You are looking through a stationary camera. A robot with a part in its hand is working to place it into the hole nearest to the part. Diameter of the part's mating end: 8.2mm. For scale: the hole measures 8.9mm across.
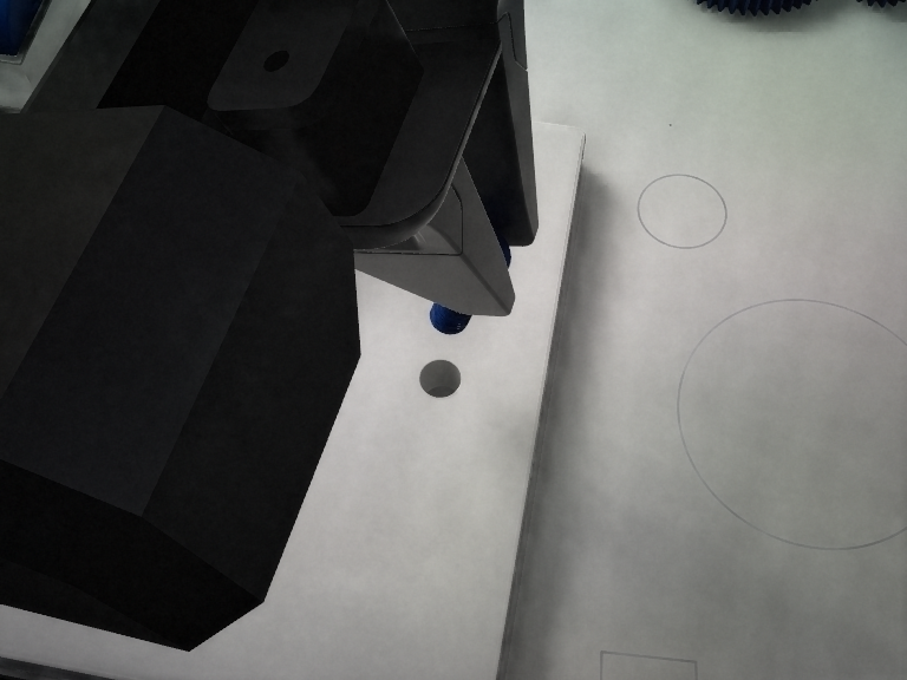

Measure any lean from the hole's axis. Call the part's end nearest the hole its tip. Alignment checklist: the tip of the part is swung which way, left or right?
left
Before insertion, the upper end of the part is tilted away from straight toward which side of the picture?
Right
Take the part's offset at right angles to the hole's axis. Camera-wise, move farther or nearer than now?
Nearer
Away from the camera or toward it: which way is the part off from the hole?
away
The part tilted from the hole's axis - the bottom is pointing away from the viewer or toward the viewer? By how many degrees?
away, 3 degrees
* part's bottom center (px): (448, 317)
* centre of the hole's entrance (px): (440, 378)
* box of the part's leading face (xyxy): [429, 299, 468, 335]
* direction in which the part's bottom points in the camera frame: [-0.20, 0.41, 0.89]
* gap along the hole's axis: 20.1 mm
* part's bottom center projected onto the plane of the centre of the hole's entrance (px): (450, 359)
